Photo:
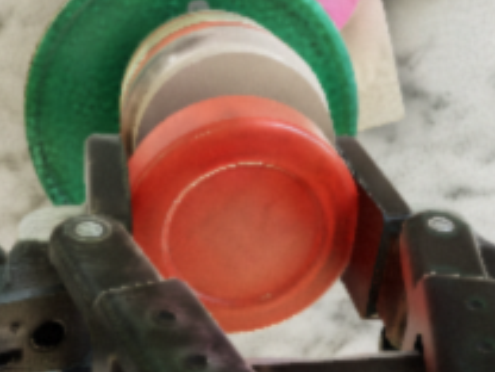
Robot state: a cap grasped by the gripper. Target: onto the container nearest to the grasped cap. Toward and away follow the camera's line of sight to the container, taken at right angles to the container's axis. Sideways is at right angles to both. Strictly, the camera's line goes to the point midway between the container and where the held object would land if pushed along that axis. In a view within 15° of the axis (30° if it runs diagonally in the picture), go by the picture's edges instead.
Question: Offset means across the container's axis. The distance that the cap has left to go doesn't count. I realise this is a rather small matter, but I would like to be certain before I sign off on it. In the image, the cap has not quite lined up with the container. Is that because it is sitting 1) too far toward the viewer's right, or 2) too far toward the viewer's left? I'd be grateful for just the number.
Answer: 2
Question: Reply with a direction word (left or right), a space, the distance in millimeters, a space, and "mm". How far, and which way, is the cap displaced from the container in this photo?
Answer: left 4.9 mm
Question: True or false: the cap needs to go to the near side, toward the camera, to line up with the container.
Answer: True
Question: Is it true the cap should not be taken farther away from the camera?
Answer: Yes
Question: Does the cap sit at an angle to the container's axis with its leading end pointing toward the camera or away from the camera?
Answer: Toward
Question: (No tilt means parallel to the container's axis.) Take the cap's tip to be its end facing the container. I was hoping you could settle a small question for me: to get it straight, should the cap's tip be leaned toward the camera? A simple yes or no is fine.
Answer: No
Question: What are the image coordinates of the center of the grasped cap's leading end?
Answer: (231, 202)
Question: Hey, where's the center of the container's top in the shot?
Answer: (236, 153)
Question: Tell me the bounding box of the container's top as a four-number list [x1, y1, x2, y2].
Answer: [134, 51, 335, 248]
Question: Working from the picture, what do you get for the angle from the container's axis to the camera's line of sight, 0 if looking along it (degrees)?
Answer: 17 deg
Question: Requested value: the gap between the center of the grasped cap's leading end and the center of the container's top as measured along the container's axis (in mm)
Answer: 4.1 mm
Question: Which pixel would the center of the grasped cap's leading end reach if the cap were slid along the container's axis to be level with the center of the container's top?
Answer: (229, 195)
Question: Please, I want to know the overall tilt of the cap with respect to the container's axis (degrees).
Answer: 9 deg
